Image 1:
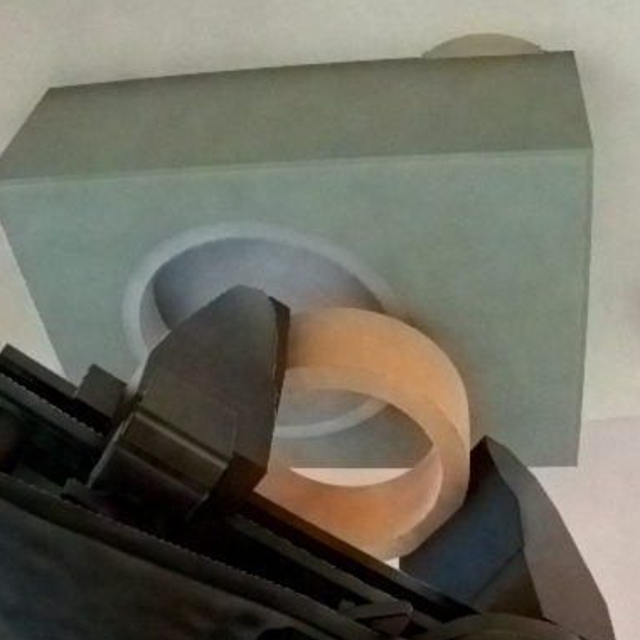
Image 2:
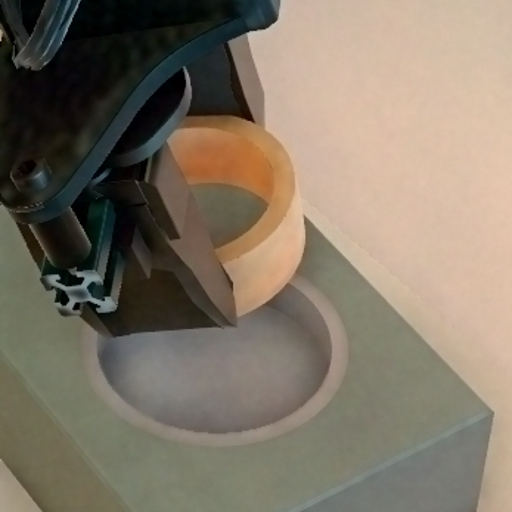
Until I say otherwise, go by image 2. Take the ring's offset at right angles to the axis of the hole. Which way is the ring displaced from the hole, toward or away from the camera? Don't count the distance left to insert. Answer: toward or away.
away
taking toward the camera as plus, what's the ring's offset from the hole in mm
-15.3 mm
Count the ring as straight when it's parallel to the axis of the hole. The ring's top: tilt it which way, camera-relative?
Away from the camera.
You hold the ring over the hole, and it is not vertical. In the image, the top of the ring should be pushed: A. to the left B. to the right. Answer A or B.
B
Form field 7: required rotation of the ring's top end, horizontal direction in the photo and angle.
Right, 10°
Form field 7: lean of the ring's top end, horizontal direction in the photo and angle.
Left, 10°
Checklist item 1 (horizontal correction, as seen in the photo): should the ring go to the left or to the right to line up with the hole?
Right
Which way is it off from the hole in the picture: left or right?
Left
